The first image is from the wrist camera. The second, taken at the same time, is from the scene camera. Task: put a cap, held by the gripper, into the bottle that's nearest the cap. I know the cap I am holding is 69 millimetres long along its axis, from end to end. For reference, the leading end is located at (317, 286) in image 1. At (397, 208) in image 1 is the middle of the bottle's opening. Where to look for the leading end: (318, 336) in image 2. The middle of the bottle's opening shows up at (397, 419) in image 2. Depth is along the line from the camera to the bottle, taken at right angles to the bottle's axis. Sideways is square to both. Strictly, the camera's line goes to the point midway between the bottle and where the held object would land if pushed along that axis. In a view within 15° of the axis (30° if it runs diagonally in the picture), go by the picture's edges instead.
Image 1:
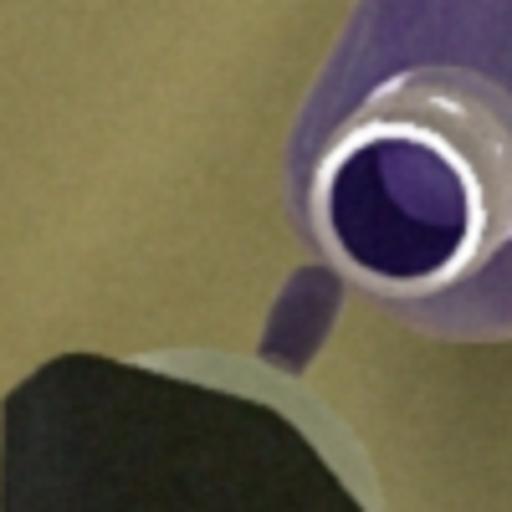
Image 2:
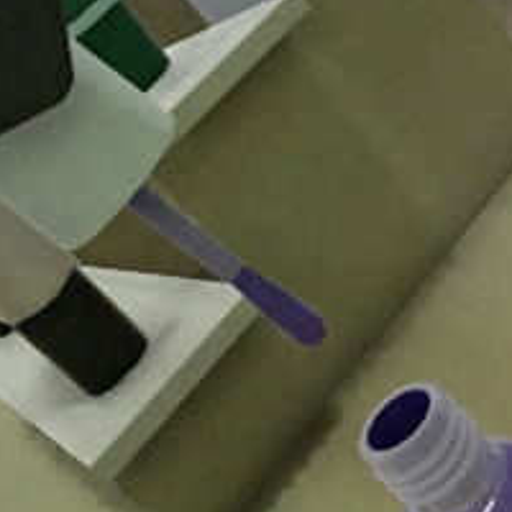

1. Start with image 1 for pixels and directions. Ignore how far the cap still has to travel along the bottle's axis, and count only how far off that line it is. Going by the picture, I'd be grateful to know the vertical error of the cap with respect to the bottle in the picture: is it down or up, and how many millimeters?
Down, 1.2 mm
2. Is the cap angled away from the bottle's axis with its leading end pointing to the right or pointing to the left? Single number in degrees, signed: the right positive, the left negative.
-5
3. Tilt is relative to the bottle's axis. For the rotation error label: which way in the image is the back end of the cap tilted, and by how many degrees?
Right, 5°
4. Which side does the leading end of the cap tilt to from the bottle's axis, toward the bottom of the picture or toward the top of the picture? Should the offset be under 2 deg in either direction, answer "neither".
Up
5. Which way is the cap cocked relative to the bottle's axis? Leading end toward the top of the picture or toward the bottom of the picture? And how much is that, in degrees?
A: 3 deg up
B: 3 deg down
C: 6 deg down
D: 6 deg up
D
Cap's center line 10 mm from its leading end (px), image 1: (282, 357)
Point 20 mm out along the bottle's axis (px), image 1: (308, 298)
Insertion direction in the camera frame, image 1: [0.20, -0.21, 0.96]
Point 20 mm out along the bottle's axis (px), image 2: (287, 302)
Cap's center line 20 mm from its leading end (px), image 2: (180, 229)
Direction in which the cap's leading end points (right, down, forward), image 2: [0.70, 0.59, 0.40]
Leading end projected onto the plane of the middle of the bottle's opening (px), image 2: (391, 414)
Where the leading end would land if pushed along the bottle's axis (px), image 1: (378, 226)
